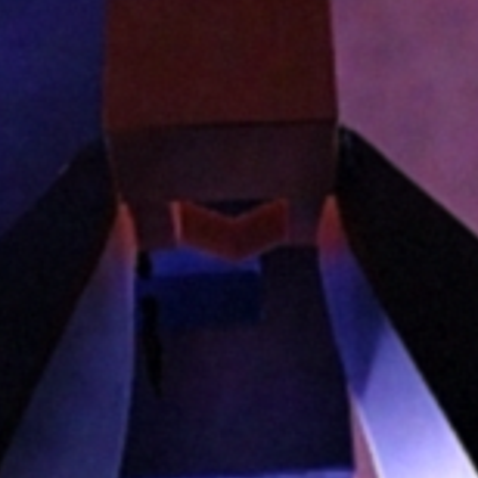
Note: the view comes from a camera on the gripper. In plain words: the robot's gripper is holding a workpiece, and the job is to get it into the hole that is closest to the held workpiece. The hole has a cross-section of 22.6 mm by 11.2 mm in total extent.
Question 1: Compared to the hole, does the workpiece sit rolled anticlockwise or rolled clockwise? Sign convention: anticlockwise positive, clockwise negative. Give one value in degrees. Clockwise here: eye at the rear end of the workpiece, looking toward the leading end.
-2
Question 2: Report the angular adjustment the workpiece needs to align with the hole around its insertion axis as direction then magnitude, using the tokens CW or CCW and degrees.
CCW 2
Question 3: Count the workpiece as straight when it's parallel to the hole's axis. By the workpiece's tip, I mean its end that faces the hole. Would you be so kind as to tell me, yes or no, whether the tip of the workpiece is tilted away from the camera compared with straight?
No
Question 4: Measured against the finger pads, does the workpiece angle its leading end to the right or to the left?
left
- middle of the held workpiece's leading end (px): [235, 249]
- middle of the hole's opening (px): [159, 280]
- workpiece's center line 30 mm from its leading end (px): [223, 110]
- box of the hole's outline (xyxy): [58, 225, 263, 336]
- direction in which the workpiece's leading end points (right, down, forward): [0.03, 0.51, 0.86]
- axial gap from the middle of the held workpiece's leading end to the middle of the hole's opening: 10.3 mm
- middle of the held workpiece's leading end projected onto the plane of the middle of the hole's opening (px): [238, 274]
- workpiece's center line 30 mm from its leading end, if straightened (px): [224, 156]
